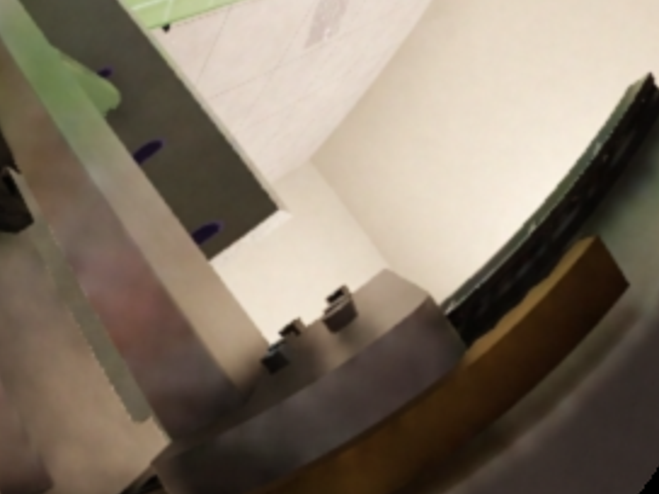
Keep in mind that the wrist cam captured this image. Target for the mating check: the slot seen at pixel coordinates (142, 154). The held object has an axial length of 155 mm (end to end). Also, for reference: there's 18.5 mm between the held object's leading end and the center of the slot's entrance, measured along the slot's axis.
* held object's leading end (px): (109, 109)
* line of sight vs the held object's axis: 32°
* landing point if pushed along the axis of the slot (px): (130, 122)
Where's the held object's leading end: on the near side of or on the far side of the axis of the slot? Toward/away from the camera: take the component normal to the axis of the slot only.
far side
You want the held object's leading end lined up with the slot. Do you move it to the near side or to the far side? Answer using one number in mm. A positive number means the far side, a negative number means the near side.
-10
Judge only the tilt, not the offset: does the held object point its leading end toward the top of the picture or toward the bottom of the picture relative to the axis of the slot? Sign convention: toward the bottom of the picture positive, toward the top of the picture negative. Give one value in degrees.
2
